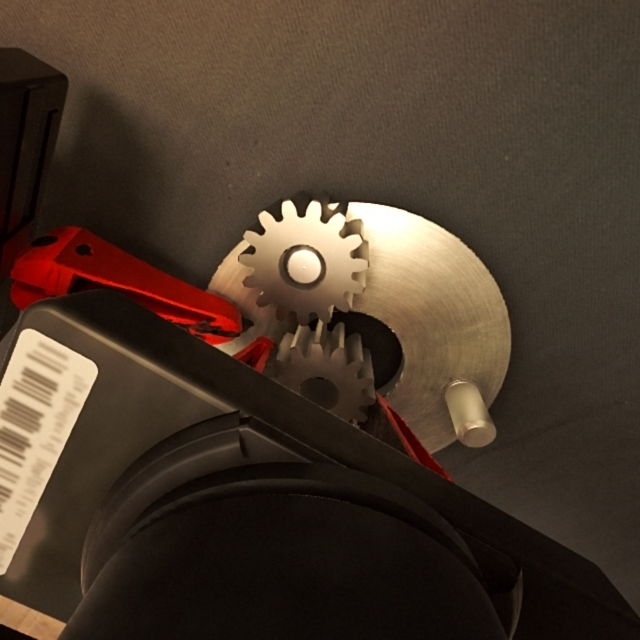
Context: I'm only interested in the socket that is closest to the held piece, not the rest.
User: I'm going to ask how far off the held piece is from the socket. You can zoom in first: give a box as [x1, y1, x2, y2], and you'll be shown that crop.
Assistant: [190, 260, 430, 500]
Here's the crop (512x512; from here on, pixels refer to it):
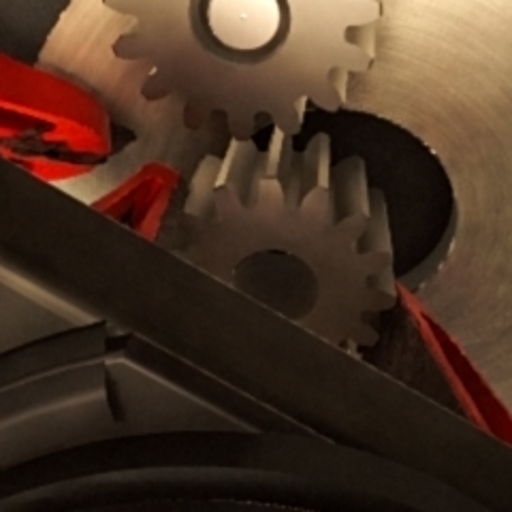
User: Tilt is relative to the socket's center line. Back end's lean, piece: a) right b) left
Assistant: a
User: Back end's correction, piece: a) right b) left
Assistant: b
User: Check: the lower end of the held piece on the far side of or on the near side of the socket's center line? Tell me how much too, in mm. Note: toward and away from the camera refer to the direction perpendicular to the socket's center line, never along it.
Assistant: 0.2 mm to the near side
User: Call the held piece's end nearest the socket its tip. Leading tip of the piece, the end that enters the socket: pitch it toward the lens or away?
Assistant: Toward the lens
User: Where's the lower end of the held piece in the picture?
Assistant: (283, 221)
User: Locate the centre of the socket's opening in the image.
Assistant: (334, 218)
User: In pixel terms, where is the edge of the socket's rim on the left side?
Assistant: (215, 200)
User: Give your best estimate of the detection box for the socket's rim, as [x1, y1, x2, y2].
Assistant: [216, 110, 456, 311]
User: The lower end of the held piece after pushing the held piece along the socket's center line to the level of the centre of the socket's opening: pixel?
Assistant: (285, 209)
